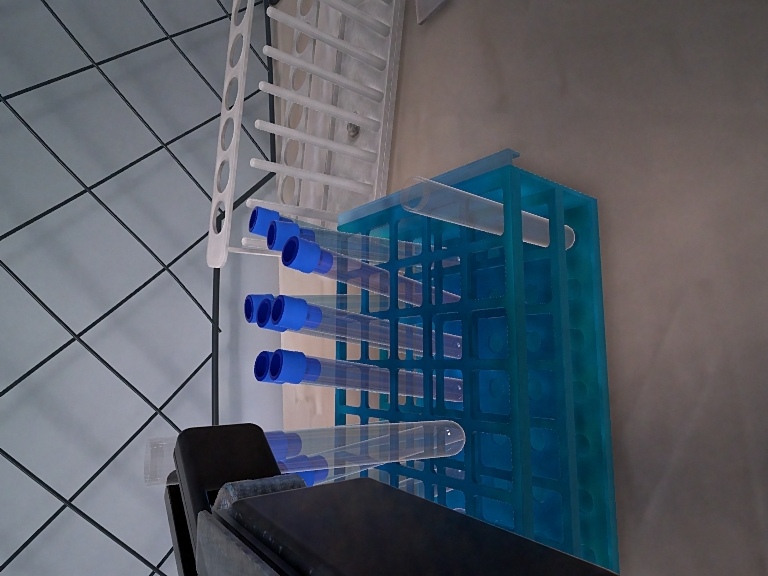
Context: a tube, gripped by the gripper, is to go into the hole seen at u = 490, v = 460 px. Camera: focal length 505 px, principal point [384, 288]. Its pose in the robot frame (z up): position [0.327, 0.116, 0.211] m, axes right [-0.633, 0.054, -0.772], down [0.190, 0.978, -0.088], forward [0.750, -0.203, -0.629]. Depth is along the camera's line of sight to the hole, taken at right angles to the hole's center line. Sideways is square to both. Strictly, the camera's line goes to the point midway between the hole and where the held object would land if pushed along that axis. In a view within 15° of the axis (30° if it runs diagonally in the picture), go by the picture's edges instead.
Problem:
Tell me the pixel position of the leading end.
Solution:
[461, 436]
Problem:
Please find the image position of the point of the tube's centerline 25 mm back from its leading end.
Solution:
[401, 441]
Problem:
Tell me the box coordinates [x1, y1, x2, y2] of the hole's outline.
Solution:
[470, 430, 512, 493]
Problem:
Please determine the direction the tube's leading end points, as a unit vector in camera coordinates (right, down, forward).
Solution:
[0.85, 0.09, 0.51]
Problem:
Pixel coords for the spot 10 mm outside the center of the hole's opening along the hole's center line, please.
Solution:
[472, 464]
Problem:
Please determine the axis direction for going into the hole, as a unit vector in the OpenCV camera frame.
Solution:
[0.77, 0.09, 0.63]
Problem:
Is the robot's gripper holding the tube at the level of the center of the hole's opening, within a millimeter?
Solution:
No
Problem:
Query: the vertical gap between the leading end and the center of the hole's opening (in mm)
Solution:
12.9
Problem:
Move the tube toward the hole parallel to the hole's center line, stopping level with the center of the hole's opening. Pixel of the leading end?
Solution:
[485, 433]
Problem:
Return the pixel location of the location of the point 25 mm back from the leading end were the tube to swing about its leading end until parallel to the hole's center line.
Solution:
[408, 444]
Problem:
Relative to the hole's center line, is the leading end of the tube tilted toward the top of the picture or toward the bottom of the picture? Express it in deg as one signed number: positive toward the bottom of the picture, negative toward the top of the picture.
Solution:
+3
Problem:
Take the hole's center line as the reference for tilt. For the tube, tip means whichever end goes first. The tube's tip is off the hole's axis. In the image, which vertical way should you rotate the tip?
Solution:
Up
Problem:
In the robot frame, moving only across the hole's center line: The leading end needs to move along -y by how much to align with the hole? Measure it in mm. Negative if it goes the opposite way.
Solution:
-9.3
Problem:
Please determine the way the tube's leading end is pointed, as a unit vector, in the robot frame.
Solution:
[-0.14, 0.03, -0.99]
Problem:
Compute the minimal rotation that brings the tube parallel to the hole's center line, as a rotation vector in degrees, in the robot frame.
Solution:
[-2, -8, 0]
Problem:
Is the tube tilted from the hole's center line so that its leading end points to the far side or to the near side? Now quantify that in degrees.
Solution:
8 degrees to the near side
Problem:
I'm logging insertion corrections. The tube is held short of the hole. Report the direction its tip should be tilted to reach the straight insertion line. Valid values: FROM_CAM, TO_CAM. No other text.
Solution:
FROM_CAM
